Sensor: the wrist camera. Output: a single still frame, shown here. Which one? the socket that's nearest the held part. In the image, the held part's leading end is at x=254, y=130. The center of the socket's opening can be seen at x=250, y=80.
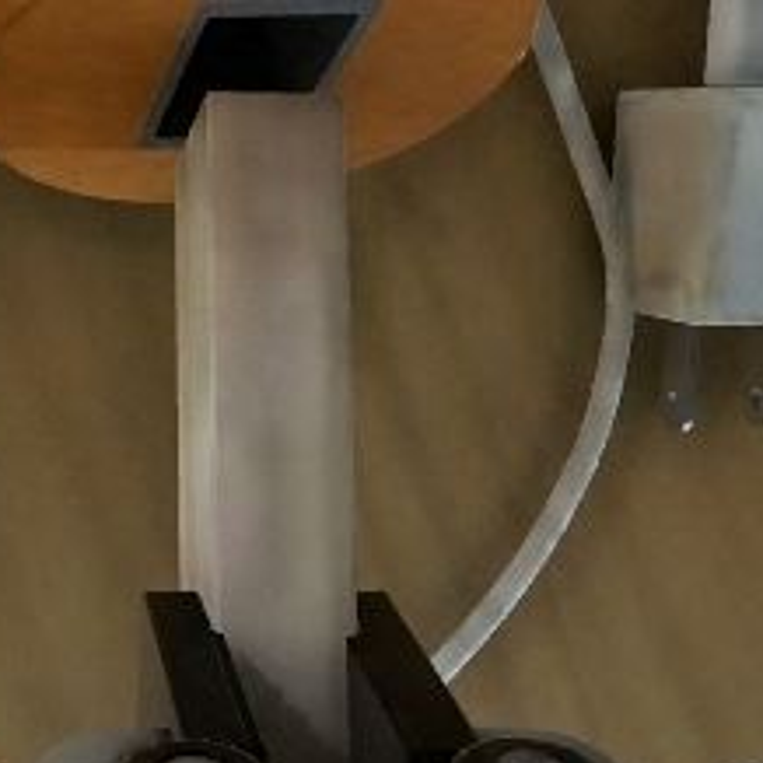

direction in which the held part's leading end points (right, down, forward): [-0.01, -0.99, 0.11]
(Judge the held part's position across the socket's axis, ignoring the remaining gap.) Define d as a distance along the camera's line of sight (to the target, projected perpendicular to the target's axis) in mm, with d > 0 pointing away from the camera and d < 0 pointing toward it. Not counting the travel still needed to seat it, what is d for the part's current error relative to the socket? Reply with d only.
3
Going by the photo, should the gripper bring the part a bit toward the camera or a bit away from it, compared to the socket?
A bit toward the camera, 3 mm.
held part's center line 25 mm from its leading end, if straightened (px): x=290, y=350
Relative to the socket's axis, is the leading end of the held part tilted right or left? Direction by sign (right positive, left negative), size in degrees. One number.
8
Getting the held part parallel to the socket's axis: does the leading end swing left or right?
left
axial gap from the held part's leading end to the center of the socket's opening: 4 mm
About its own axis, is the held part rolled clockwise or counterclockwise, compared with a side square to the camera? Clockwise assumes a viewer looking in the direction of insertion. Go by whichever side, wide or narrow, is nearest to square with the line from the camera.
clockwise
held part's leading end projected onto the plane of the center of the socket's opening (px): x=248, y=96
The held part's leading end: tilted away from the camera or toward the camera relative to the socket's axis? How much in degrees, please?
toward, 7°
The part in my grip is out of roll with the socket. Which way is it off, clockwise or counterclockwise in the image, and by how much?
Counterclockwise, by 6°.
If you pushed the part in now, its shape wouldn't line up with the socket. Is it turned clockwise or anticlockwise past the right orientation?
It's turned anticlockwise past it.
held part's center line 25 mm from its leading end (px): x=258, y=361
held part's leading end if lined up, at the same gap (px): x=256, y=115
